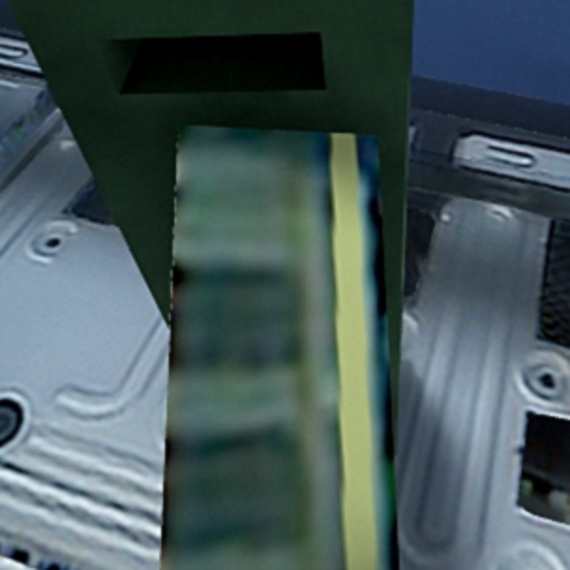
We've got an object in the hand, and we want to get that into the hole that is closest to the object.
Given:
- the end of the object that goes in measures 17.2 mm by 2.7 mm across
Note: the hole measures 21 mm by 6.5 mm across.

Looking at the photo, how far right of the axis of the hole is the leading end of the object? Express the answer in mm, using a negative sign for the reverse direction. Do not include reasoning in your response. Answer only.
7

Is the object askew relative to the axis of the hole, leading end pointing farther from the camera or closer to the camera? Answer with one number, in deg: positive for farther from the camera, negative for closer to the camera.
-24

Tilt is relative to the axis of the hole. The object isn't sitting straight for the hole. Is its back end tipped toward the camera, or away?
Away

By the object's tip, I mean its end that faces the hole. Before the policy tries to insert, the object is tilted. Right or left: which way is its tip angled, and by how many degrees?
Left, 11 degrees

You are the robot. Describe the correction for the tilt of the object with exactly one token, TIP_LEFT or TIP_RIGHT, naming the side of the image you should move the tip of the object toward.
TIP_RIGHT

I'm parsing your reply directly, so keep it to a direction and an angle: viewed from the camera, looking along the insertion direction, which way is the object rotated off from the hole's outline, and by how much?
clockwise 18°

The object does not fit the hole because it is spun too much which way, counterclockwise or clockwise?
clockwise
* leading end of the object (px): (279, 134)
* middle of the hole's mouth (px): (214, 65)
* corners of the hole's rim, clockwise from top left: (96, 39), (320, 32), (325, 89), (118, 94)
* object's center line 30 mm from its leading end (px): (283, 512)
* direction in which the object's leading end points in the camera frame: [-0.03, -0.96, 0.27]
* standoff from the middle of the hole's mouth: 9 mm
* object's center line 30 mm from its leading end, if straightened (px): (225, 498)
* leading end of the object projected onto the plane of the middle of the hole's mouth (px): (288, 71)
